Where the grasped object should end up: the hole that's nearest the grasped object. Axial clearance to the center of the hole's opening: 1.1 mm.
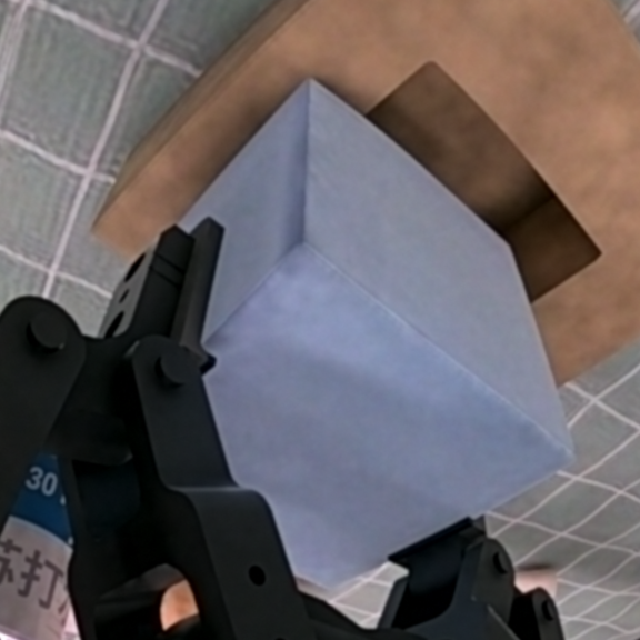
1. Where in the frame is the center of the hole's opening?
[412, 252]
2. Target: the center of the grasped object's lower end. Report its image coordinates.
[320, 255]
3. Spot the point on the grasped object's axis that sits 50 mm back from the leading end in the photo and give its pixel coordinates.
[321, 400]
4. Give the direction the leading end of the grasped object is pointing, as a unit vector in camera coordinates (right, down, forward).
[-0.01, -0.66, 0.75]
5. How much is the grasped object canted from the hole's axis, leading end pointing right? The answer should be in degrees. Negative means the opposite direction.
-1.0
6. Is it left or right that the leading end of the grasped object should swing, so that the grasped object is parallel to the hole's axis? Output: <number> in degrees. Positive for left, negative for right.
-1.0
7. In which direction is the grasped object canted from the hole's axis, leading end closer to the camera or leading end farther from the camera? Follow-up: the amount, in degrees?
farther, 0.9°
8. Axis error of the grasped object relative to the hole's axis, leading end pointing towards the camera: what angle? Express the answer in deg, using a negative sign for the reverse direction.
-0.9
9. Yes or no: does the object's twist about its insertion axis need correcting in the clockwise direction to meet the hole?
Yes
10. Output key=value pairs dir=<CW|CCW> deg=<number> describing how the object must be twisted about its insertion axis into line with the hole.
dir=CW deg=3.2
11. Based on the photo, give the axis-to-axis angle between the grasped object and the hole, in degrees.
1.4°
